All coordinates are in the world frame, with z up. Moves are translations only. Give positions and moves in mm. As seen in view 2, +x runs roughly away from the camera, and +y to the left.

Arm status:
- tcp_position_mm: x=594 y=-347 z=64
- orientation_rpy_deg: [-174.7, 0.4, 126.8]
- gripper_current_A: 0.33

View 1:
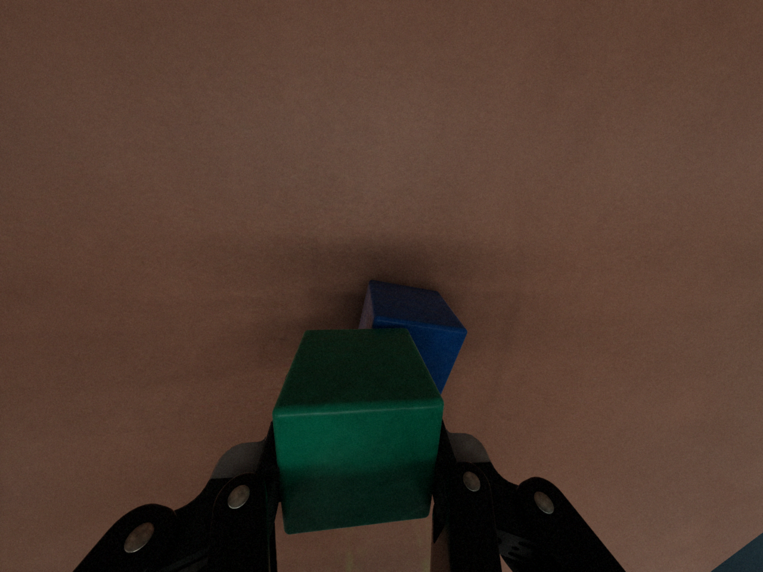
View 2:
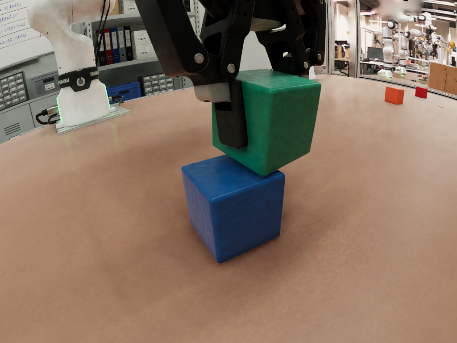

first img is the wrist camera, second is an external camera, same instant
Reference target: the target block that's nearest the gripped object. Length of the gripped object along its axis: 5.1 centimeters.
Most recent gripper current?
0.33 A
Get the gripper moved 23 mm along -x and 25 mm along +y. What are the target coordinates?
x=571 y=-322 z=64
